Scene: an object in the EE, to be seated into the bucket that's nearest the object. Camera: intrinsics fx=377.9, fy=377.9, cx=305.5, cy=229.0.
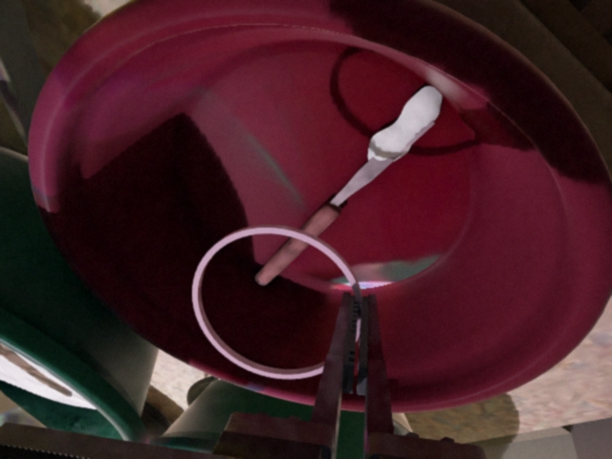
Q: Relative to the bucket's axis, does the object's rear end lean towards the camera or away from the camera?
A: Towards
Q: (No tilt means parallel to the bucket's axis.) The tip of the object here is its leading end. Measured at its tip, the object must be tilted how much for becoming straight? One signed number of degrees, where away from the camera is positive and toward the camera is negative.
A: -22°
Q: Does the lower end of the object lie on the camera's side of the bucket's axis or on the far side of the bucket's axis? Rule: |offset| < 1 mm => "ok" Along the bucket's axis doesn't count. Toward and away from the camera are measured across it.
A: Camera's side
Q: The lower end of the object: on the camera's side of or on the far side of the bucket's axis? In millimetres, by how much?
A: Camera's side, 21 mm
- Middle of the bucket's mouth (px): (286, 285)
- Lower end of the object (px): (276, 304)
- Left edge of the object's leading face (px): (197, 275)
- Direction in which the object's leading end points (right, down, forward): [0.16, -0.36, 0.92]
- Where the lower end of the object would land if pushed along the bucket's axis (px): (291, 263)
